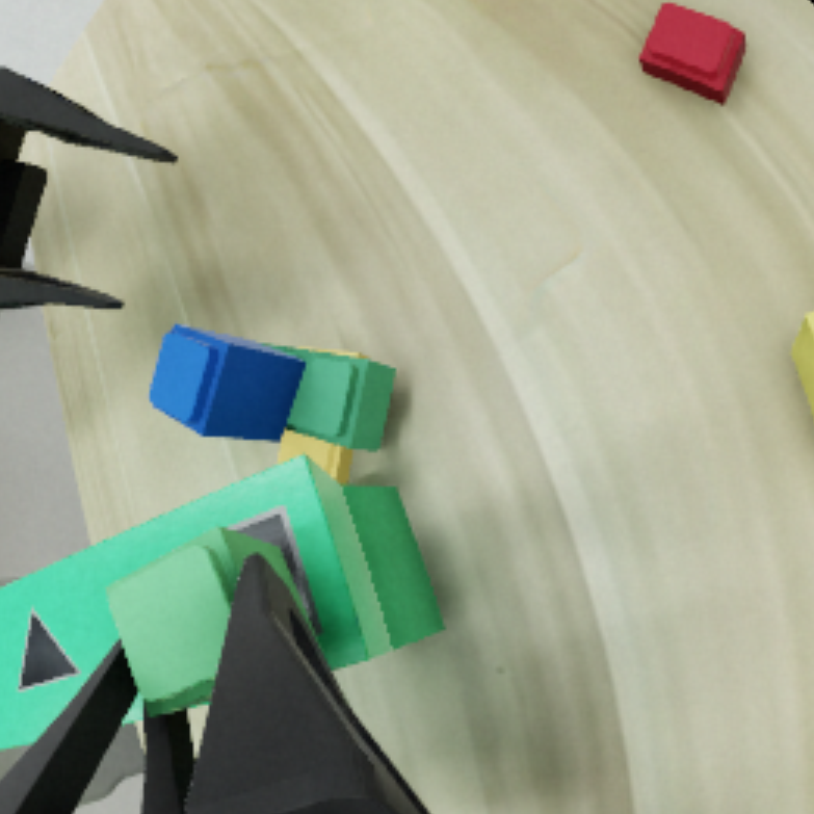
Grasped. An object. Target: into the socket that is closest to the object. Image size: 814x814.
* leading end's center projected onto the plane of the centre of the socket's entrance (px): (252, 623)
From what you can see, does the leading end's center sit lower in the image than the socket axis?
yes
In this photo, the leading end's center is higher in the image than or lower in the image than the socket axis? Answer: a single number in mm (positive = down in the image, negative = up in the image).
+9.5
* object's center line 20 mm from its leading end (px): (219, 624)
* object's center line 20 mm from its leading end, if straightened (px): (218, 624)
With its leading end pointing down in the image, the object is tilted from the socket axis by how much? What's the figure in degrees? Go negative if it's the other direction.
0
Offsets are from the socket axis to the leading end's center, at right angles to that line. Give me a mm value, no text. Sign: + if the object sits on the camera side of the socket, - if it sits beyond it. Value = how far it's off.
3.2
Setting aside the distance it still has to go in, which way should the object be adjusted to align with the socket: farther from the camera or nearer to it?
Farther
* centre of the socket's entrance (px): (243, 588)
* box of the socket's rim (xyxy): [179, 512, 315, 661]
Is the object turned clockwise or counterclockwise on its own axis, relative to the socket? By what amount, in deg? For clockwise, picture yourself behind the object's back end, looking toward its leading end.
counterclockwise, 7 degrees
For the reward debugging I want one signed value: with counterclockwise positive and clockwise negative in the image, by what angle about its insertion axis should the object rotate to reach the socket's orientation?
-7°
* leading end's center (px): (250, 623)
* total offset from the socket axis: 10.0 mm
